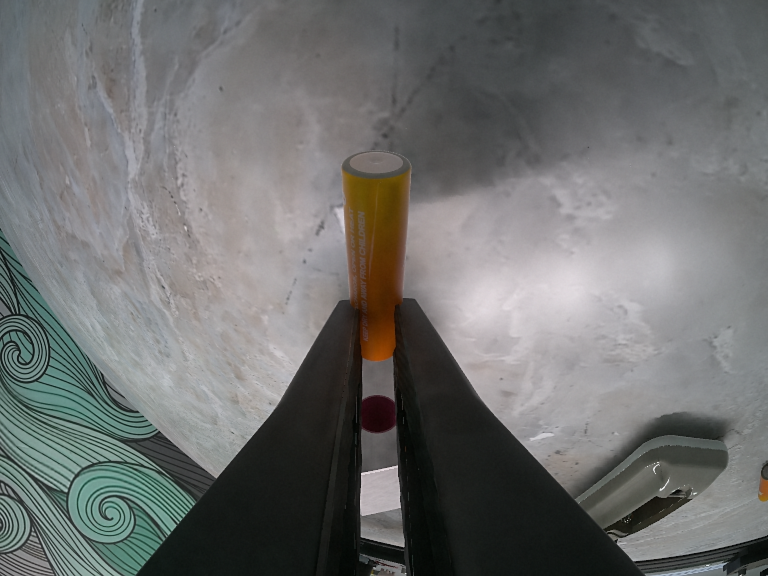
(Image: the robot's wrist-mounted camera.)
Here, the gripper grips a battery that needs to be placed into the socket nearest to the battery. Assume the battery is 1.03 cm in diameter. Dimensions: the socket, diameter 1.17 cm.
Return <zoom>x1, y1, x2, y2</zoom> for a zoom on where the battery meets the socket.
<zoom>270, 190, 550, 470</zoom>
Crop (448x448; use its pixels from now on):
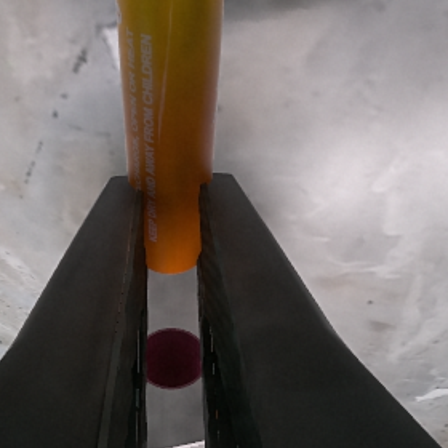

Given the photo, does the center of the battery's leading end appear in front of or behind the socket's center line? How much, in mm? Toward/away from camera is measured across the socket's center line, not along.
behind, 2 mm

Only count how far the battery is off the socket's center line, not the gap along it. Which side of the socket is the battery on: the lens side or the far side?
the far side
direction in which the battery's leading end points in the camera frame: [-0.01, 0.72, 0.69]
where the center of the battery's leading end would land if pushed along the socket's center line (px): [171, 346]
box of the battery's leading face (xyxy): [134, 223, 205, 280]

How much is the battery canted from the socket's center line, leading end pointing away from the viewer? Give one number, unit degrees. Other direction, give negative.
4

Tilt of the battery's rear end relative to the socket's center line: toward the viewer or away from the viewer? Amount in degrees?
toward, 4°
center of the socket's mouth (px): [171, 357]

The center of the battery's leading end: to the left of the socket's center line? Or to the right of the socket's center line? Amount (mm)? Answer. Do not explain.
0 mm
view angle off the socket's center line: 30°
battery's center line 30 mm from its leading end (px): [169, 78]
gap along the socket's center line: 26 mm
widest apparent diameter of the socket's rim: 67 px
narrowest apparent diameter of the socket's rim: 57 px
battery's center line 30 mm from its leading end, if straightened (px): [167, 66]
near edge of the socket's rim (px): [172, 387]
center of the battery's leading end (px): [170, 251]
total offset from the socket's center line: 2 mm
